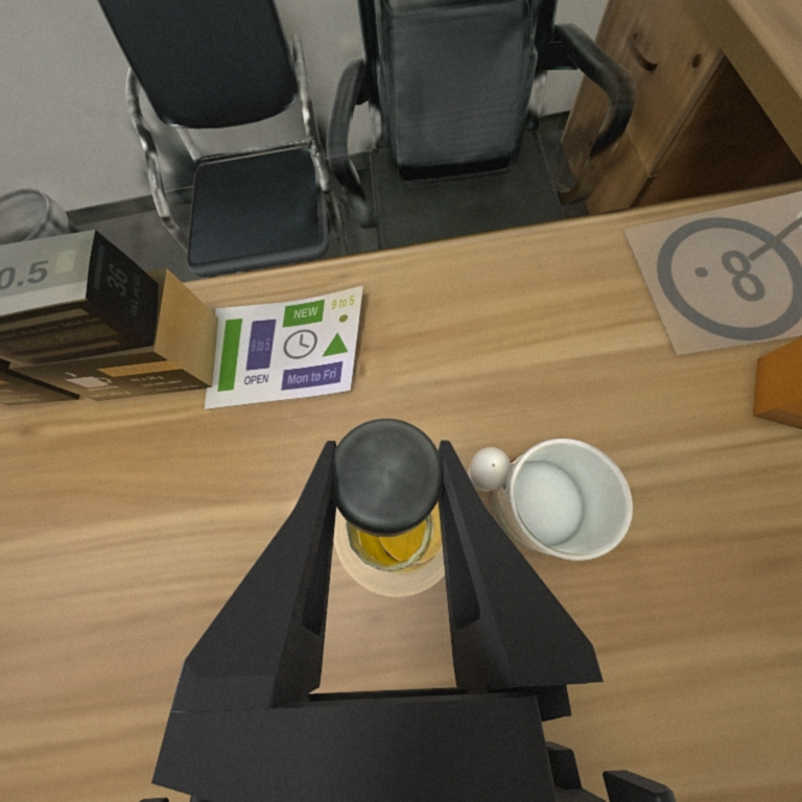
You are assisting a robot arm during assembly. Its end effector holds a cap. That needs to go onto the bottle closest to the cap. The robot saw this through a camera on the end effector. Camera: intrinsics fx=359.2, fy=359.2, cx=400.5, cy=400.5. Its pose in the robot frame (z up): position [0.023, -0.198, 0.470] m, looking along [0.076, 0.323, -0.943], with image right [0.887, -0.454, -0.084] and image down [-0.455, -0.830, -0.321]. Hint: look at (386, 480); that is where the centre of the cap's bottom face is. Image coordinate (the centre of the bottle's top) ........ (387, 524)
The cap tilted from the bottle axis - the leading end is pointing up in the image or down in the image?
down
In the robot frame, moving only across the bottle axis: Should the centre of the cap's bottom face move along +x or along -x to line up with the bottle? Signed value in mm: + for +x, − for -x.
-8.7
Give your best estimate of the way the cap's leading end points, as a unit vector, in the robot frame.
[-0.16, -0.02, -0.99]
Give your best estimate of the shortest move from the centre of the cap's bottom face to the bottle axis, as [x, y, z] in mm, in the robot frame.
[-8.7, -13.9, 0.0]
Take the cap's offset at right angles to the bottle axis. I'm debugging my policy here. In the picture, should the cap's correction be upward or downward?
Downward
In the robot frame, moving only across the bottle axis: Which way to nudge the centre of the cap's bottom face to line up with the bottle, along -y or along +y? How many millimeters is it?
13.9 mm -y
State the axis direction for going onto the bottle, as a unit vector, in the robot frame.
[0.00, 0.00, -1.00]
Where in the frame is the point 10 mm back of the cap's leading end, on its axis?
(386, 475)
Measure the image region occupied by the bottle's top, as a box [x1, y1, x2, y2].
[346, 482, 429, 570]
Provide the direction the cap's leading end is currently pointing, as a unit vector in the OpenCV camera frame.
[-0.05, 0.41, 0.91]
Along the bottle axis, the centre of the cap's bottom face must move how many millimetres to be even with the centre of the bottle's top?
Unclear when looking along the axis: about 14 to 31 mm. A side view would help.
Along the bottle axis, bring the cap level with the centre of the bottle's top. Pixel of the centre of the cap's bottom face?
(390, 485)
